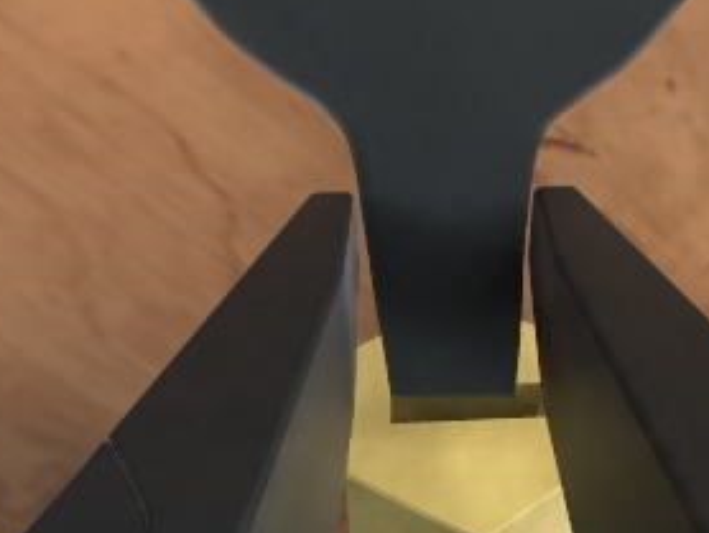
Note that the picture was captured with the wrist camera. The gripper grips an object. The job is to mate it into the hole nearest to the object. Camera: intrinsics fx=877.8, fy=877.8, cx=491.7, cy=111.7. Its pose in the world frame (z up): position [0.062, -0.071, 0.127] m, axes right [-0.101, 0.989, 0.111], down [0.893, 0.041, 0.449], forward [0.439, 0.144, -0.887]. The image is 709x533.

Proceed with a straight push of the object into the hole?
No. Tilt the object's rear end 5 degrees right and 7 degrees towards the camera, pivoting on its leading end. Turn it 6 degrees counterclockwise, as seen from its rear end. Shift the object 2 mm right and 5 mm away from the camera. Then guide it straight in.

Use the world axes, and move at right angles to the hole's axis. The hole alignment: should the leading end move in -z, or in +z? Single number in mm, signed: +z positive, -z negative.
-4

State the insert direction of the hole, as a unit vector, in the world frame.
[0.97, 0.05, -0.22]

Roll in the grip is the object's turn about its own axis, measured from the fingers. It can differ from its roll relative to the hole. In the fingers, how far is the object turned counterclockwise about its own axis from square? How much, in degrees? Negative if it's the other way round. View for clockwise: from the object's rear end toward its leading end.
-6

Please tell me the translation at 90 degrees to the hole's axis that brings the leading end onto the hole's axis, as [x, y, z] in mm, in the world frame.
[-1.1, 2.6, -4.3]
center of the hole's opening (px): (469, 402)
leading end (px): (453, 392)
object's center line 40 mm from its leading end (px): (438, 93)
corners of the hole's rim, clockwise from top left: (390, 388), (543, 382), (548, 416), (390, 423)
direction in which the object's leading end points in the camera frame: [0.01, 0.85, 0.53]
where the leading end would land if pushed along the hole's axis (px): (449, 436)
